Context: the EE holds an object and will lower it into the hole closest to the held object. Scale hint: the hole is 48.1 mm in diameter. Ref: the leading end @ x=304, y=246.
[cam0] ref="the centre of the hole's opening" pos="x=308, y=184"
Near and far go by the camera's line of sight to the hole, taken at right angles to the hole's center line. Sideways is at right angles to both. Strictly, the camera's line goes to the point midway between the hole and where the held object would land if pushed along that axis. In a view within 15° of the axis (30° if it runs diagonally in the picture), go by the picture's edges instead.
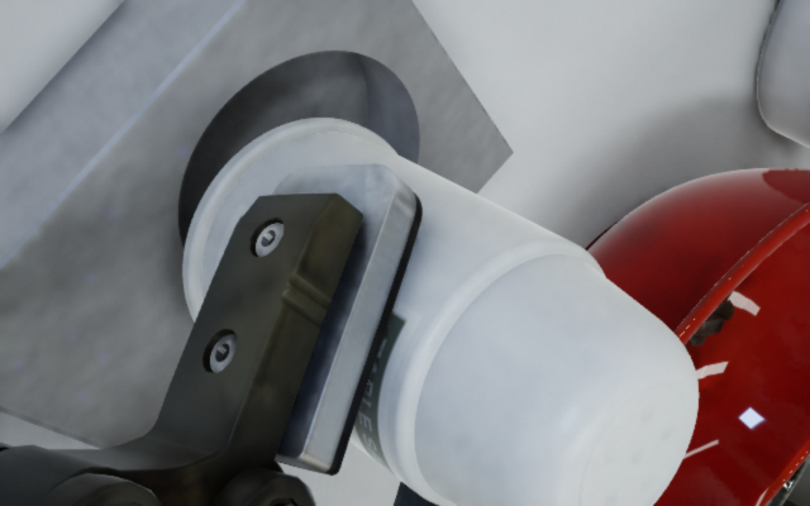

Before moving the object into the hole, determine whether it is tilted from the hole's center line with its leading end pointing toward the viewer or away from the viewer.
away
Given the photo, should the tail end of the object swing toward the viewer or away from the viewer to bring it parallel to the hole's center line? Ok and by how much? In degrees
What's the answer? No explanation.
7° away
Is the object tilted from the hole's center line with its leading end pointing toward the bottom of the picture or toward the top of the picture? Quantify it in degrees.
7° down
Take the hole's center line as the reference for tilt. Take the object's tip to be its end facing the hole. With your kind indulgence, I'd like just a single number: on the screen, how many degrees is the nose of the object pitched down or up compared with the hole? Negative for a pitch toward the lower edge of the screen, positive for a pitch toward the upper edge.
-7°
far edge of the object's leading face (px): x=377, y=306
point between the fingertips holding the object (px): x=443, y=249
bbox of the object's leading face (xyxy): [181, 116, 408, 366]
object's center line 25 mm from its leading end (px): x=392, y=302
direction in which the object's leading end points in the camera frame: [-0.61, -0.34, 0.71]
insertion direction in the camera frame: [-0.60, -0.50, 0.63]
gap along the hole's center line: 5.2 mm
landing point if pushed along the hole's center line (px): x=289, y=232
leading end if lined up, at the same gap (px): x=324, y=198
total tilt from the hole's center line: 10°
